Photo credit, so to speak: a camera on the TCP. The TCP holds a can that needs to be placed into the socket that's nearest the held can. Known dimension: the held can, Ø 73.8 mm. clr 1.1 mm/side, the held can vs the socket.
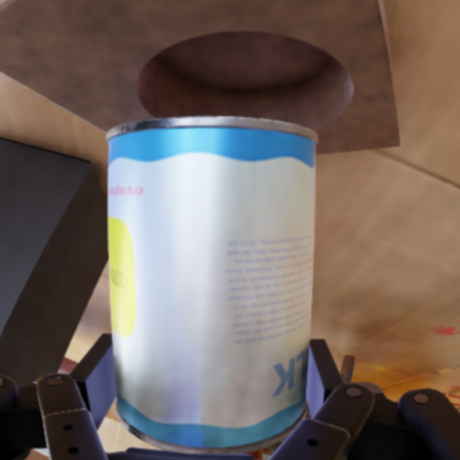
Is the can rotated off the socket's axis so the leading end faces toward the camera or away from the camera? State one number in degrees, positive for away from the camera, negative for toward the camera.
-16
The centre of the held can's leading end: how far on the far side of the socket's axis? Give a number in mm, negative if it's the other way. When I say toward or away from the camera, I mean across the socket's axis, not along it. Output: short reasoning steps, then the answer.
Leading end at [212, 135], socket at [244, 98]
Gap along the axis ≈ 12.4 mm
Pushed straight in, it lands at [213, 105]
Its miss has a component of 7.5 px away from the camera
Scale that way ≈ 1.35 px/mm
Offset = 7.5 / 1.35 = 5.6 mm
So: 5.6
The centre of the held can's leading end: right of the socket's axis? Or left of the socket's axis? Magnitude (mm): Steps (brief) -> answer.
Leading end at [212, 135], socket at [244, 98]
Gap along the axis ≈ 12.4 mm
Pushed straight in, it lands at [213, 105]
Its miss has a component of 30.7 px left
Scale that way ≈ 2.79 px/mm
Offset = 30.7 / 2.79 = 11.0 mm
So: left, 11.0 mm
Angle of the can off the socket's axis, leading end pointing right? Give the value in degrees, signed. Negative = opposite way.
-1
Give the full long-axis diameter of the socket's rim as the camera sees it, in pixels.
217 px
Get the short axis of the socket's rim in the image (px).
110 px
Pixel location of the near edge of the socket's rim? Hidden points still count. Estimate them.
[251, 31]
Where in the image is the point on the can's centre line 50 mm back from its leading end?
[211, 276]
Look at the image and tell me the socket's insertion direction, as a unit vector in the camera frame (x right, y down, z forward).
[0.03, -0.98, 0.22]
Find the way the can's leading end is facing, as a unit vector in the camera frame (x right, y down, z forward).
[0.01, -1.00, -0.07]
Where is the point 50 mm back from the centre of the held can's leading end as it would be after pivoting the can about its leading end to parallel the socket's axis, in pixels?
[206, 278]
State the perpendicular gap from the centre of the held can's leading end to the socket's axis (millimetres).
12.3 mm
